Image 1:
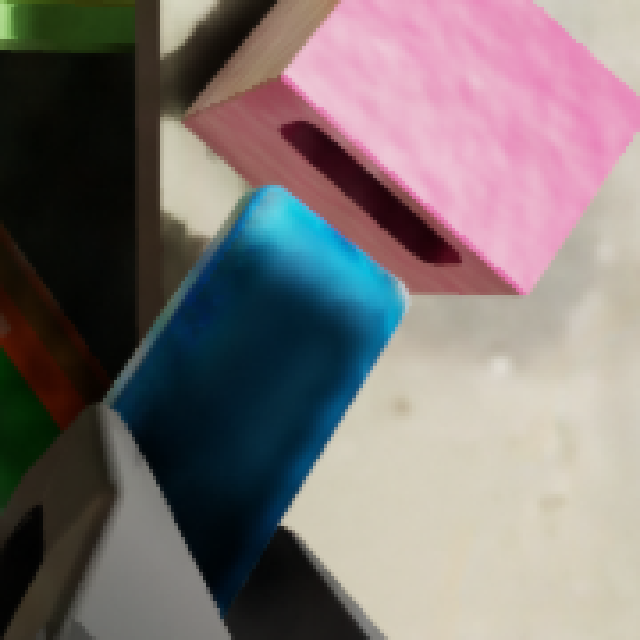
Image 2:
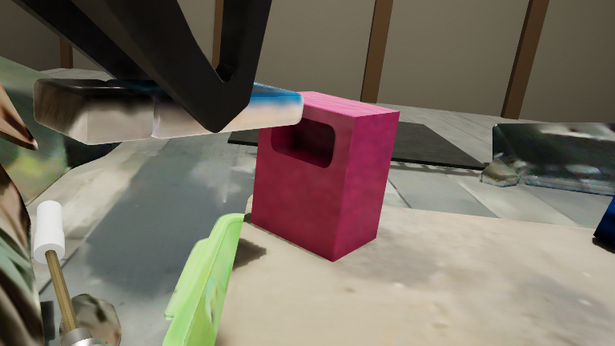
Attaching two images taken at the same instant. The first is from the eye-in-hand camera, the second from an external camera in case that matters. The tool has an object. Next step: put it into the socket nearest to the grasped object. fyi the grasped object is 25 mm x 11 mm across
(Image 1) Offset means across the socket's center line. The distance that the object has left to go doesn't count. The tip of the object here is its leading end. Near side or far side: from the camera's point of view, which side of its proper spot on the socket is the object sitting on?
Near side

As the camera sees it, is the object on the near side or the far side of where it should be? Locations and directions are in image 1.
the near side

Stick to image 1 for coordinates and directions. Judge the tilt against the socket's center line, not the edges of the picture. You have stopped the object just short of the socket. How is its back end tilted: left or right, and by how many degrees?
Right, 4°
